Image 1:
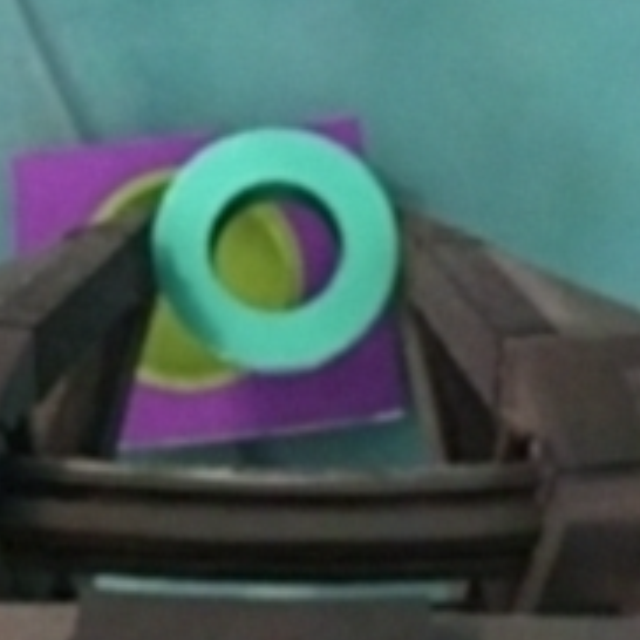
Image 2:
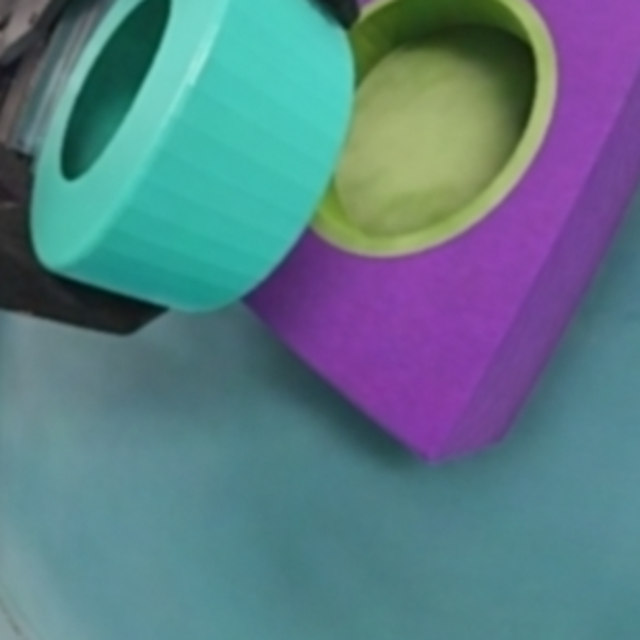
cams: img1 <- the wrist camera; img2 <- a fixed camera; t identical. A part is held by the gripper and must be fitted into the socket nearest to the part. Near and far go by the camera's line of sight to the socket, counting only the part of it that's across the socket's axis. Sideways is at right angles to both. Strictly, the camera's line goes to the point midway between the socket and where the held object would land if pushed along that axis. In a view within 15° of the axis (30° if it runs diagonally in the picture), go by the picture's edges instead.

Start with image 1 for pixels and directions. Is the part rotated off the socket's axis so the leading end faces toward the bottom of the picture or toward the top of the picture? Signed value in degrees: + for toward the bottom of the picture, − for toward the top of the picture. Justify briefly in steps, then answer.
Leading end at (276, 262)
10 mm back along its center line: (276, 254)
If it were straight, that would be at (276, 250)
The difference has a component of 3.4 px toward the bottom of the picture
At about 5.26 px/mm, that's 3.4 / 5.26 = 0.6 mm
Its tail end leans asin(0.6 / 10) = 3° that way, so its leading end points toward the top of the picture
Answer: -3
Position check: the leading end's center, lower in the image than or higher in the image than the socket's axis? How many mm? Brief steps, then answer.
Leading end at (276, 262), socket at (187, 275)
Gap along the axis ≈ 21.0 mm
Pushed straight in, it lands at (277, 283)
Its miss has a component of 6.2 px toward the bottom of the picture
Scale that way ≈ 4.48 px/mm
Offset = 6.2 / 4.48 = 1.4 mm
Answer: lower, 1.4 mm
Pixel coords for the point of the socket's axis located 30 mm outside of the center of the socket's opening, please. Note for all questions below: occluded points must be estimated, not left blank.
(171, 243)
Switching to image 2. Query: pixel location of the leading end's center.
(228, 148)
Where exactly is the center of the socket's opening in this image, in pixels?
(402, 99)
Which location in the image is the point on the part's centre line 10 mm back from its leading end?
(168, 114)
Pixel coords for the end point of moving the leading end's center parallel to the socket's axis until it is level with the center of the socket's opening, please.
(326, 197)
